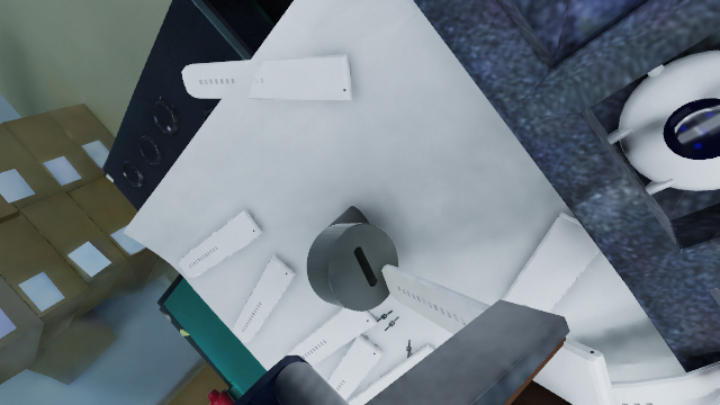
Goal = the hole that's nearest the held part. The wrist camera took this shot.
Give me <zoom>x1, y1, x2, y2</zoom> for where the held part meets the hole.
<zoom>270, 175, 500, 405</zoom>
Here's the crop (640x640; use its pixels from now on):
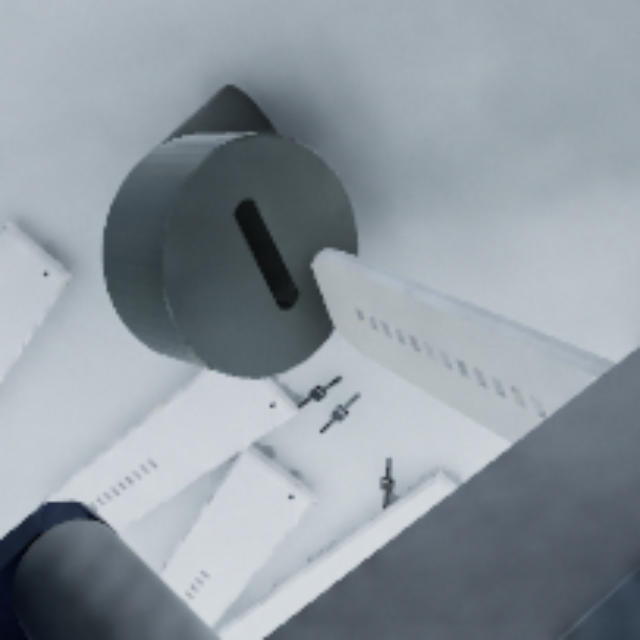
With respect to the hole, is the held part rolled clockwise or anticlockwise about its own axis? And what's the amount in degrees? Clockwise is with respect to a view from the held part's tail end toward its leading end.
clockwise, 5 deg
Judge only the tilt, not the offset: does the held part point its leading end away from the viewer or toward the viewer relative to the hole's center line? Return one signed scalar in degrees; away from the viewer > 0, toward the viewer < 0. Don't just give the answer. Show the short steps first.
Leading end at [325, 289]
50 mm back along its center line: [478, 368]
If it were straight, that would be at [535, 324]
The difference has a component of 44.2 px toward the viewer
At about 4.66 px/mm, that's 44.2 / 4.66 = 9.5 mm
Its tail end leans asin(9.5 / 50) = 11° that way, so its leading end points away from the viewer
So: 11
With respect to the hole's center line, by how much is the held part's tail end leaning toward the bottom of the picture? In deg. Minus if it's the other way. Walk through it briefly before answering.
Leading end at [325, 289]
50 mm back along its center line: [478, 368]
If it were straight, that would be at [535, 324]
The difference has a component of 51.0 px toward the bottom of the picture
At about 6.96 px/mm, that's 51.0 / 6.96 = 7.3 mm
Its tail end leans asin(7.3 / 50) = 8° that way, so its leading end points toward the top of the picture
So: 8
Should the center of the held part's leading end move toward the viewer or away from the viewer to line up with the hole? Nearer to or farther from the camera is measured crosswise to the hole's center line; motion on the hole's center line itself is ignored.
toward
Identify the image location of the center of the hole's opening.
[266, 255]
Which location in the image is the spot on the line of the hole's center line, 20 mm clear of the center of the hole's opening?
[337, 264]
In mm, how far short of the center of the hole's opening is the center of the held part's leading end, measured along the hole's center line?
0.8 mm
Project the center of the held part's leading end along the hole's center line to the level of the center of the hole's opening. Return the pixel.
[322, 289]
